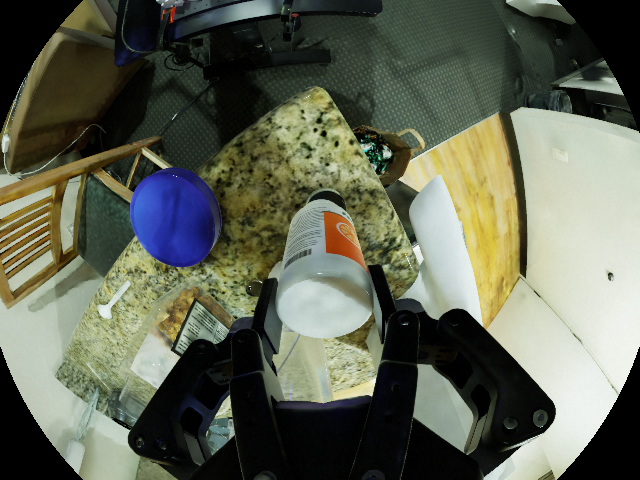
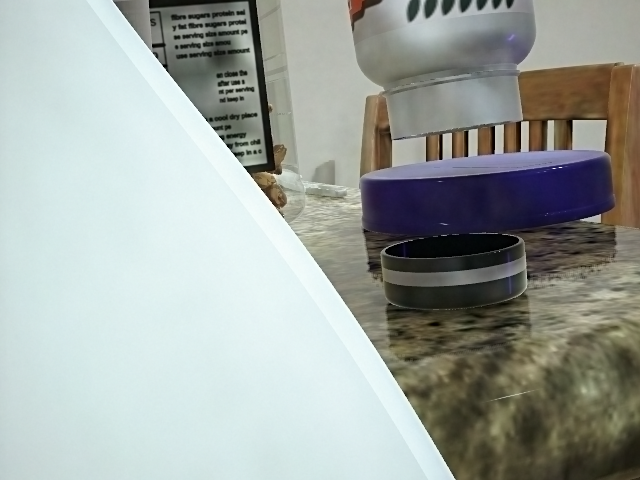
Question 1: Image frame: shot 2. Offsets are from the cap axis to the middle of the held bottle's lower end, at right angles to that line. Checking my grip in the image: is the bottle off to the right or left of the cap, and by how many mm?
Right, 4.3 mm
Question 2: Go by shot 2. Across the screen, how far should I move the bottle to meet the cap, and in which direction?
4.3 mm to the left
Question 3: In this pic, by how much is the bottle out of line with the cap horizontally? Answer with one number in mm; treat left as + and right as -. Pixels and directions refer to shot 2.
-4.3 mm
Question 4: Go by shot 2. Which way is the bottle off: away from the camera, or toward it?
away
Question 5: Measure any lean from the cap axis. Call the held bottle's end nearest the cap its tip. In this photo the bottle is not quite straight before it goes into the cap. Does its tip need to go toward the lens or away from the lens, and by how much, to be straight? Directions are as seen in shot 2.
Away from the lens, 4.0°
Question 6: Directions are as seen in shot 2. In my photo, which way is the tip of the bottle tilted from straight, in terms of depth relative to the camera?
Toward the camera
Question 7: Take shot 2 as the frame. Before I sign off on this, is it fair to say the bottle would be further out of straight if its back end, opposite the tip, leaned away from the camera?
Yes
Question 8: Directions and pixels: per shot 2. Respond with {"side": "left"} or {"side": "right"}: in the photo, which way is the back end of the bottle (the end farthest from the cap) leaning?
{"side": "left"}
